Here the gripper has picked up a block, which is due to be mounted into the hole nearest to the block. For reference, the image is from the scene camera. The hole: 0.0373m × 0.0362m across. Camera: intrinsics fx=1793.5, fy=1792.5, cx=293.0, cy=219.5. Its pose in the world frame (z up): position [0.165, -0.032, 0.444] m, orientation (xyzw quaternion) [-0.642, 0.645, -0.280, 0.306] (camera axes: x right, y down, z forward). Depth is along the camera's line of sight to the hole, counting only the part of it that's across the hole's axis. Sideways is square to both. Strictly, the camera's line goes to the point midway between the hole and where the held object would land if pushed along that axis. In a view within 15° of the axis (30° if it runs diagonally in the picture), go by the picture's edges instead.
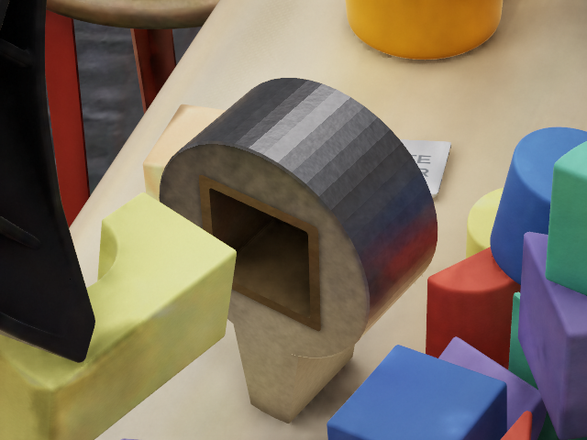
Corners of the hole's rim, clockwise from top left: [208, 187], [308, 232], [310, 319], [215, 273]
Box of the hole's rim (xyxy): [208, 187, 310, 319]
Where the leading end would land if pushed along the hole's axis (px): [242, 211]
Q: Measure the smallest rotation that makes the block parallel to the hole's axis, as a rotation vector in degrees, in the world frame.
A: [-3, -5, 2]
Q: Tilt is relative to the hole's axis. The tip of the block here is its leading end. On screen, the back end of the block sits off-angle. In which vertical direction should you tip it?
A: Down
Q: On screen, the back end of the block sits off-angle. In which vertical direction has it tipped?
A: Up
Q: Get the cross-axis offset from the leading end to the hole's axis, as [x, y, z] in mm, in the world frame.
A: [-3.3, -4.7, -14.4]
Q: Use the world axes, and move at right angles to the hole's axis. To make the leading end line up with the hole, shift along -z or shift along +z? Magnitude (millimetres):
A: 14 mm -z
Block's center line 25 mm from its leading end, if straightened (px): [131, 312]
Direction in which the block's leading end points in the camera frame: [0.61, -0.46, 0.64]
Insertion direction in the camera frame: [0.58, -0.55, 0.60]
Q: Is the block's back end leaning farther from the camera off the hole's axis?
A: No
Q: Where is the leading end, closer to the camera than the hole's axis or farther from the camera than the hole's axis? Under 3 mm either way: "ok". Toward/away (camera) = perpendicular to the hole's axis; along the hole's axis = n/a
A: Closer
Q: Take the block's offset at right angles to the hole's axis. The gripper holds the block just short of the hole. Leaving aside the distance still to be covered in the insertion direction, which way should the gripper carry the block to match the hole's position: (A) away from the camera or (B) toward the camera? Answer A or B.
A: A
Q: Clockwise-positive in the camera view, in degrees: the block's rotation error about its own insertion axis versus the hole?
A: 7.0°
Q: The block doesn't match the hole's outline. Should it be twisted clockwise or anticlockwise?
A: anticlockwise
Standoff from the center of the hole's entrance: 28 mm
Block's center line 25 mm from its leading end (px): [128, 305]
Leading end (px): [185, 263]
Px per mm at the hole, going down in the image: 3.2
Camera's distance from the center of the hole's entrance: 55.3 cm
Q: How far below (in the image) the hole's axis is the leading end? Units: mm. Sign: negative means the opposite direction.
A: -13
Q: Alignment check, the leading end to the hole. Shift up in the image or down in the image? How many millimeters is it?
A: 13 mm down
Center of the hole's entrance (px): [260, 253]
